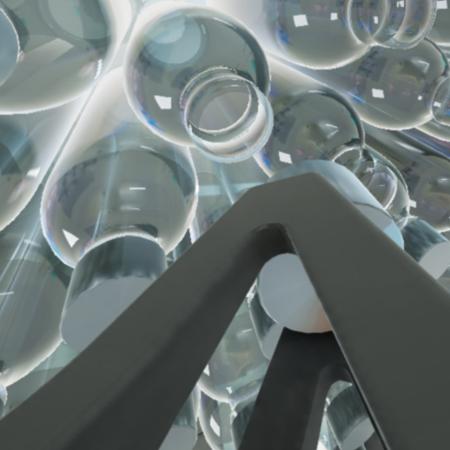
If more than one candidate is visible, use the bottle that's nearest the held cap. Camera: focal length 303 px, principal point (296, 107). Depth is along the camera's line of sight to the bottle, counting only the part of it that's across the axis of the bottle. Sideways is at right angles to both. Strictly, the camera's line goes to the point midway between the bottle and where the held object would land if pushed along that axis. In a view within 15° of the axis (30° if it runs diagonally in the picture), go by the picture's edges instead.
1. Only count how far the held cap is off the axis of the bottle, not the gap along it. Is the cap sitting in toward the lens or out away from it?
out
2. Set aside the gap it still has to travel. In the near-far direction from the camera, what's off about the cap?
It's too far from the camera.
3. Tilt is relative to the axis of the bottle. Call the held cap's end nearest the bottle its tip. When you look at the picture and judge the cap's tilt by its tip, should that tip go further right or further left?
The tip should go further left.
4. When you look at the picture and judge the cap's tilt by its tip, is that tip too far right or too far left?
The tip is too far right.
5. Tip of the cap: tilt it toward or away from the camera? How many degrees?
Toward, 8°
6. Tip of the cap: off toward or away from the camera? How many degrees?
Away, 8°
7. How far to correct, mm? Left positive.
1.8 mm
